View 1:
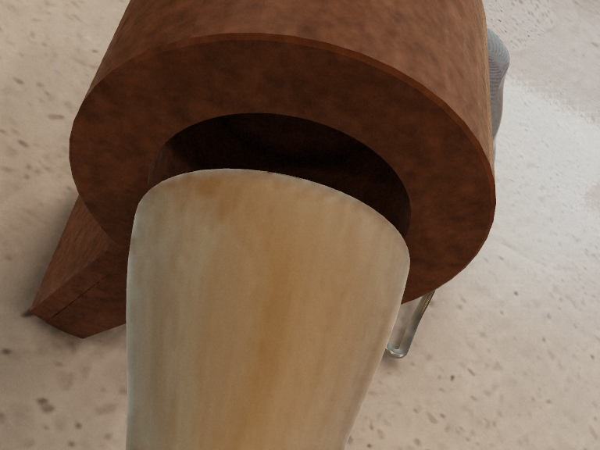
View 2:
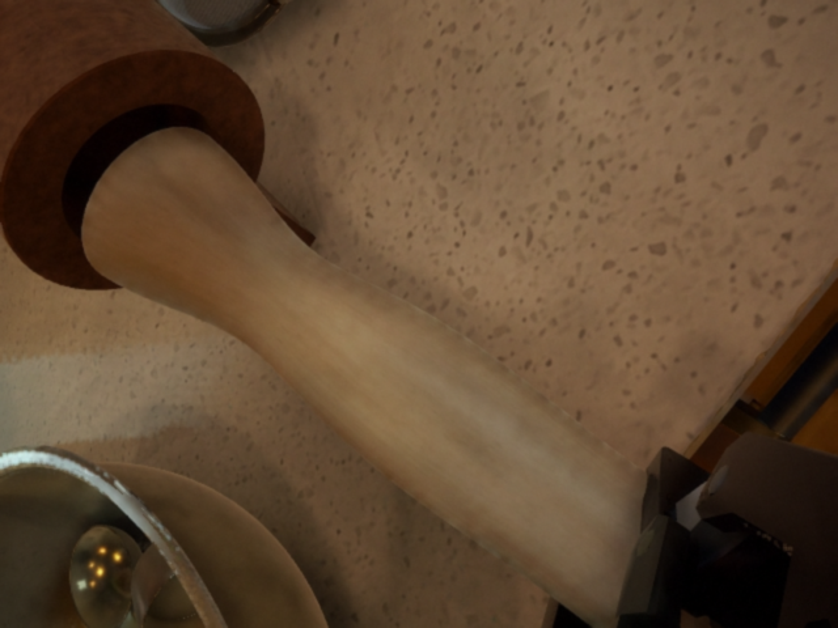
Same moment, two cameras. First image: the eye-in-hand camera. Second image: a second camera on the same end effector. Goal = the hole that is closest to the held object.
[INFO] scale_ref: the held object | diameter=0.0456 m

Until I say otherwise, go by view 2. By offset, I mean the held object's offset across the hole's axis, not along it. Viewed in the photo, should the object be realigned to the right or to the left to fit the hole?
Right
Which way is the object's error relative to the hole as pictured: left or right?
Left
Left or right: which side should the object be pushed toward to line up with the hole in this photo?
right
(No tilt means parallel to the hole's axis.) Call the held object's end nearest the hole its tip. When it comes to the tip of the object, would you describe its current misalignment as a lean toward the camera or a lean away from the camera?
Toward
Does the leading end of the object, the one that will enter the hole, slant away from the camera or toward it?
toward
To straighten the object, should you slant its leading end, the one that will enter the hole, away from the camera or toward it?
away
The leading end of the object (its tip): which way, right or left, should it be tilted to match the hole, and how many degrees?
Right, 10°
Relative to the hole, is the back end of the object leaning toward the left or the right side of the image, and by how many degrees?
Toward the right side, 10 degrees
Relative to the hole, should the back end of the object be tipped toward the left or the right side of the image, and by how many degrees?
Toward the left side, 10 degrees
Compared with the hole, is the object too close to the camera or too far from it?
Too close
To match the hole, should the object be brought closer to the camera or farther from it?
Farther
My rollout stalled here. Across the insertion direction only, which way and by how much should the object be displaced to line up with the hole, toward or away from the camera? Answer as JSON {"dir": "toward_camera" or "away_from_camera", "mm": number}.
{"dir": "away_from_camera", "mm": 2}
